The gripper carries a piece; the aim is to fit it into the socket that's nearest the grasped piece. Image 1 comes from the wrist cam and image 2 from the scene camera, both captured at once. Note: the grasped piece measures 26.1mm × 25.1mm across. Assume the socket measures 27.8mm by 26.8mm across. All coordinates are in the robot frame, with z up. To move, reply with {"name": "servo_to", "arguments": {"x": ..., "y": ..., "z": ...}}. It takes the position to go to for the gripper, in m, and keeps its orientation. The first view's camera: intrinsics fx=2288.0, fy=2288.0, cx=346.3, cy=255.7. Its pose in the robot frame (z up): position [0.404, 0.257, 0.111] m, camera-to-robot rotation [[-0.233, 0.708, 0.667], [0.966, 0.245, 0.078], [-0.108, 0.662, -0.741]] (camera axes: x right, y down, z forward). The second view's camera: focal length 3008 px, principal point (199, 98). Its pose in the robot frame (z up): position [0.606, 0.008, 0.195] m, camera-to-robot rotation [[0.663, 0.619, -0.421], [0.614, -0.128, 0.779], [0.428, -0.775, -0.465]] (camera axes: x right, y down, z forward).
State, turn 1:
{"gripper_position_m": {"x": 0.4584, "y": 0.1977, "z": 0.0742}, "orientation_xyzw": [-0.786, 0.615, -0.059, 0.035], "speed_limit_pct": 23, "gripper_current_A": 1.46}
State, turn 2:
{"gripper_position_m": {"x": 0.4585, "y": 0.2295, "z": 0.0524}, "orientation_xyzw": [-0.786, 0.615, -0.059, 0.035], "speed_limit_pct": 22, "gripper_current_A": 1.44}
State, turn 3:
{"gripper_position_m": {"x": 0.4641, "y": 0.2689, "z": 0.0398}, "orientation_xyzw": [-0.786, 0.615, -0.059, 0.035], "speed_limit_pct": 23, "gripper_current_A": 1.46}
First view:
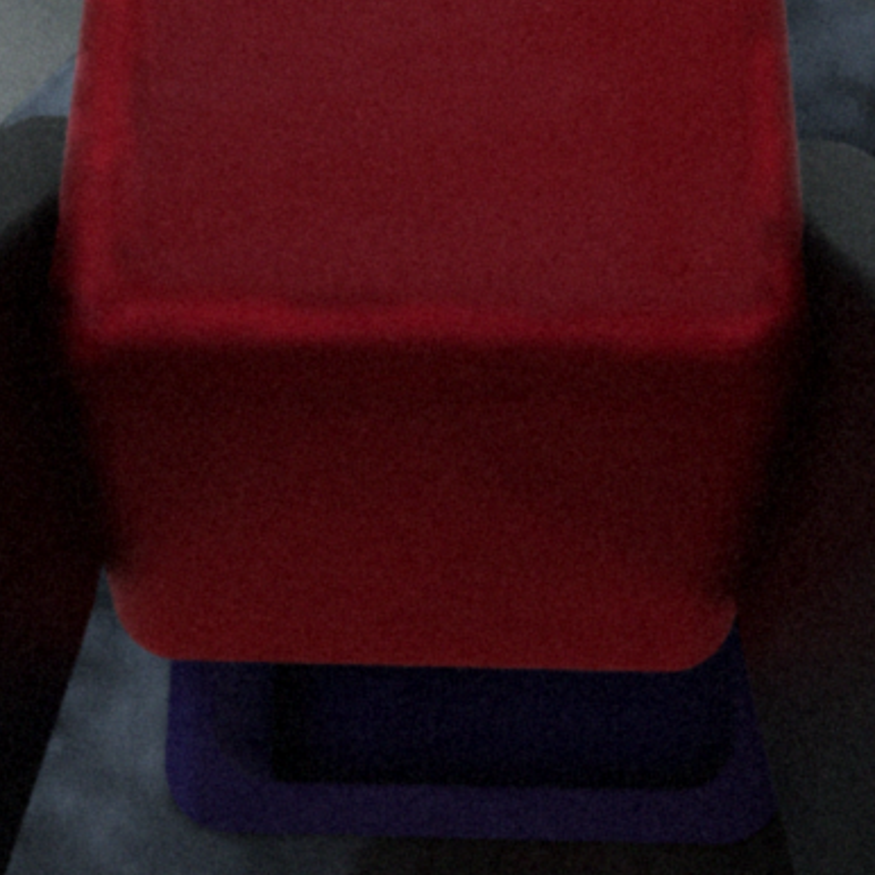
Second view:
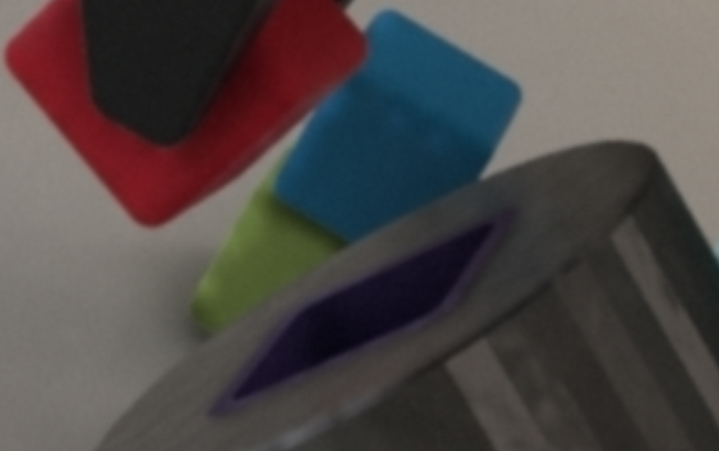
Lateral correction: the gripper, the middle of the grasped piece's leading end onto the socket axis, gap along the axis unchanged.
{"name": "servo_to", "arguments": {"x": 0.4643, "y": 0.2687, "z": 0.0400}}
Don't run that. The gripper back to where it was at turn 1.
{"name": "servo_to", "arguments": {"x": 0.4584, "y": 0.1977, "z": 0.0742}}
